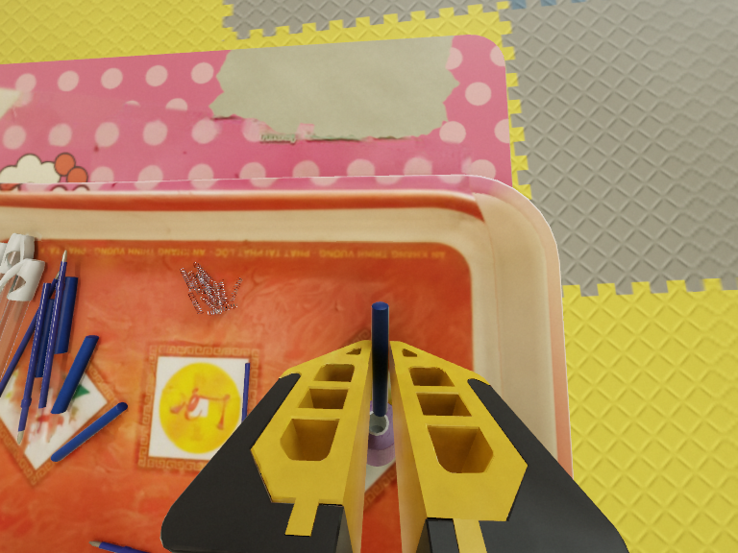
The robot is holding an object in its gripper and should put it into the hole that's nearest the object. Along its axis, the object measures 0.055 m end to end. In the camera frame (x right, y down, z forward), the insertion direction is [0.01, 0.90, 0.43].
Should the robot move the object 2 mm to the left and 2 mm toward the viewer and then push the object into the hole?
No. That move goes the wrong way. Swing the object's back end 5° toward the viewer, pivoting on its leading end. Move the object 2 mm to the left and 2 mm away from the viewer. Then slide it straight in.
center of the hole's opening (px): (376, 422)
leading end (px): (379, 410)
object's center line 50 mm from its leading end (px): (380, 316)
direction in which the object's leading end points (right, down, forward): [0.02, 0.94, 0.35]
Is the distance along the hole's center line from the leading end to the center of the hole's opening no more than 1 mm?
no
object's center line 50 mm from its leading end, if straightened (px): (381, 323)
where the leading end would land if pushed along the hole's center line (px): (379, 427)
